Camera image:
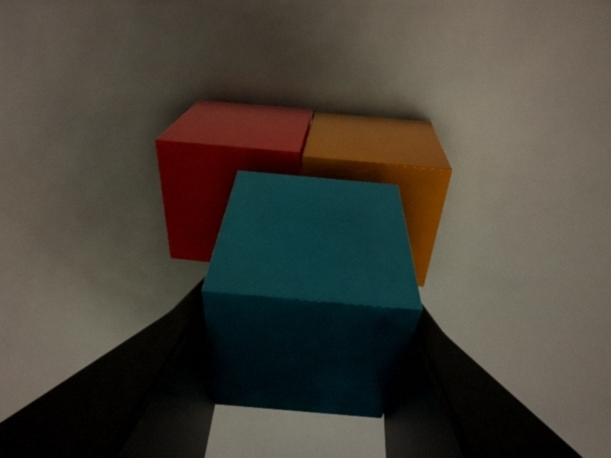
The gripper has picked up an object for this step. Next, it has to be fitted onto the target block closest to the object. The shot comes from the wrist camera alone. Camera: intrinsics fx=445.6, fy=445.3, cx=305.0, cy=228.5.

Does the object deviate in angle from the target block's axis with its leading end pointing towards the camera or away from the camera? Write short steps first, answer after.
If it were straight, the object would be seen about 33° from end-on
It's seen about 41° from end-on
Its rear end leans 41 - 33 = 8° away from the camera, so its leading end points towards the camera
Answer: Towards
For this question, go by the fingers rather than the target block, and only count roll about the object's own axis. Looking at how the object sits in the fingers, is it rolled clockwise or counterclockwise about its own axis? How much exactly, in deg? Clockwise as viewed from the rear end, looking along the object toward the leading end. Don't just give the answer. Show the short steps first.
Across its leading end, its midline runs from (239, 231) to (383, 244)
Square in the fingers, that would run from (239, 232) to (383, 242)
So it's rolled about 2° clockwise
Answer: Clockwise, 2°
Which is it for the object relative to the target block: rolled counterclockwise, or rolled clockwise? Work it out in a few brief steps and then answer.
Across its leading end, its midline runs from (239, 231) to (383, 244)
Matched to the target block, that would run from (239, 233) to (383, 242)
So it's rolled about 2° clockwise
Answer: Clockwise
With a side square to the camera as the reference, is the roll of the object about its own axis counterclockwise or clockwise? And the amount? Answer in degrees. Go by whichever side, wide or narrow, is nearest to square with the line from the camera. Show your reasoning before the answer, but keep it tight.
Across its leading end, its midline runs from (239, 231) to (383, 244)
Square to the camera, that would run from (239, 233) to (383, 241)
So it's rolled about 2° clockwise
Answer: Clockwise, 2°
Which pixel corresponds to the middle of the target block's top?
(367, 226)
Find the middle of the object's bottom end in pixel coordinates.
(311, 237)
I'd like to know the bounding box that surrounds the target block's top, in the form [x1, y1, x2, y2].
[295, 155, 454, 288]
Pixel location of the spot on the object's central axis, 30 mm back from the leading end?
(306, 325)
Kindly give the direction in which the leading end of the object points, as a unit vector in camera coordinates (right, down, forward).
[0.05, -0.64, 0.77]
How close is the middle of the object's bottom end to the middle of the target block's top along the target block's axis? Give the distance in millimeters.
8.4 mm
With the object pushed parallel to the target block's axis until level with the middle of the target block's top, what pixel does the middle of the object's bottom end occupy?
(313, 222)
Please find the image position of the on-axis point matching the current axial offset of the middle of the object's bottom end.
(367, 242)
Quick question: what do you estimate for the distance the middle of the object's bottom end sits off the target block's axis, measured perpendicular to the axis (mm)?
15.5 mm
